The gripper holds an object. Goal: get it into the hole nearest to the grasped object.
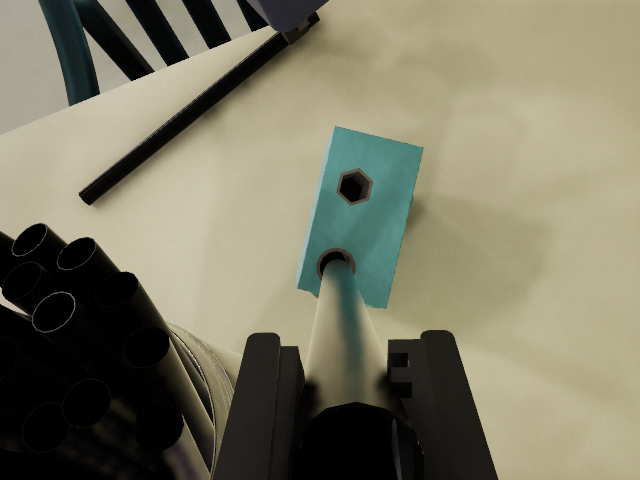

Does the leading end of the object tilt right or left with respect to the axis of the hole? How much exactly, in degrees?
Right, 4 degrees
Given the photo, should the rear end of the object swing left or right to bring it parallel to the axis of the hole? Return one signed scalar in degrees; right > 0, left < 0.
+4
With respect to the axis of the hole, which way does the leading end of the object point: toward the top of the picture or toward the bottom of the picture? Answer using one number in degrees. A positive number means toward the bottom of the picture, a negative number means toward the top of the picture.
-1
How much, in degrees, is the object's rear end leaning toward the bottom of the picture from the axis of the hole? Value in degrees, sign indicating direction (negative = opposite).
+1
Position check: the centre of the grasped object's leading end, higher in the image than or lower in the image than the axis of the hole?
Lower
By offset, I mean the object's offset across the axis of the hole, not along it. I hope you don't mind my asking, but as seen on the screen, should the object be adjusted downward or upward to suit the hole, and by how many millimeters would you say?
Upward, 2.1 mm
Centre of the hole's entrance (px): (336, 267)
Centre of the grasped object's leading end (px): (337, 273)
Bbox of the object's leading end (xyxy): [323, 259, 351, 287]
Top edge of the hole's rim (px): (336, 251)
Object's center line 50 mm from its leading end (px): (338, 285)
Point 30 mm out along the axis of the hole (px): (342, 272)
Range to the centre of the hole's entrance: 25.2 cm
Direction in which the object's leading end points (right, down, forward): [0.02, -0.03, 1.00]
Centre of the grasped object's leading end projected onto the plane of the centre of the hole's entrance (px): (336, 272)
